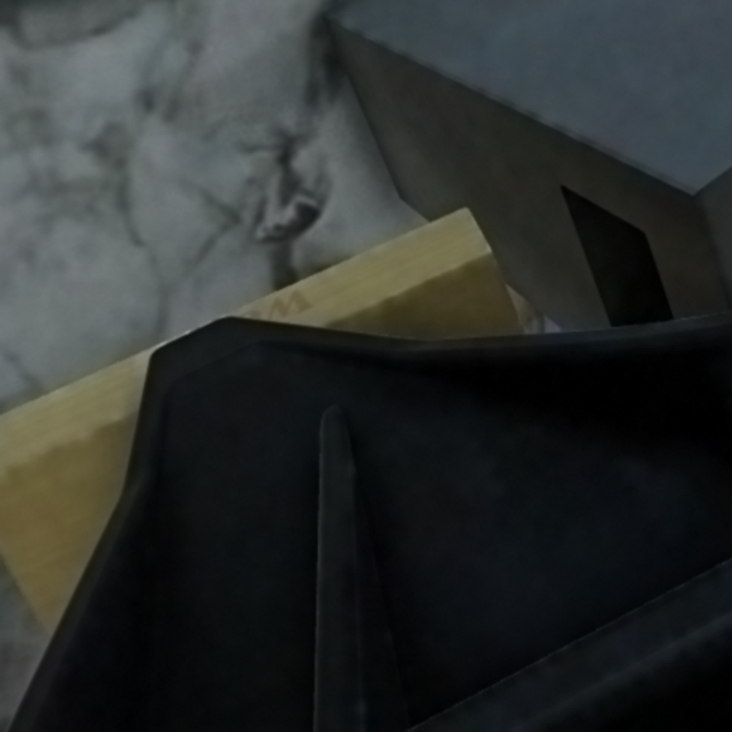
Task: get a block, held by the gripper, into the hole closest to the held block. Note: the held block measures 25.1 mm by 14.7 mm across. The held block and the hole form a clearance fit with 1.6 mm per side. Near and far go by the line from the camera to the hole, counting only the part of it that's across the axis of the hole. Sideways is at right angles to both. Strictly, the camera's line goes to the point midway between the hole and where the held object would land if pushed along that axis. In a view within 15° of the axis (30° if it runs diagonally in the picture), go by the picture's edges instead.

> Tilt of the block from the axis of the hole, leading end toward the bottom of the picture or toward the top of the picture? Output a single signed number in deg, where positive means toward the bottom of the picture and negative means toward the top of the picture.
11

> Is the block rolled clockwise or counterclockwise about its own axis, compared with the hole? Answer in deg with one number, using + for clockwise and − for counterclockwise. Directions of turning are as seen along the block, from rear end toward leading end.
-6

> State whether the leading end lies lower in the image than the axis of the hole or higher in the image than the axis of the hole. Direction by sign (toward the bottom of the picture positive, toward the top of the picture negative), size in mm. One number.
-8

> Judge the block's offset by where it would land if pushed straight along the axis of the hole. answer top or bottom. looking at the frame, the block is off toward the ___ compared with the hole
top

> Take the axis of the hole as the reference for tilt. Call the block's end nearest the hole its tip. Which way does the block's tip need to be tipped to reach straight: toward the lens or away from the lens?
Away from the lens, by 12°.

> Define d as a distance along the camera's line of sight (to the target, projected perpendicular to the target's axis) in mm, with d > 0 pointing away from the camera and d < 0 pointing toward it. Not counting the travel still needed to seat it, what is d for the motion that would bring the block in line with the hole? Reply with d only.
-6

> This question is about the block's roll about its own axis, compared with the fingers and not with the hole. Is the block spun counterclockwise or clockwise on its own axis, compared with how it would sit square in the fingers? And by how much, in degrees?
counterclockwise, 8°
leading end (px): [509, 300]
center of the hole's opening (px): [628, 288]
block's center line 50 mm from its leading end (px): [183, 449]
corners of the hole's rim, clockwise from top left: [559, 183], [645, 232], [701, 400], [614, 335]
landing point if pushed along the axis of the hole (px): [580, 249]
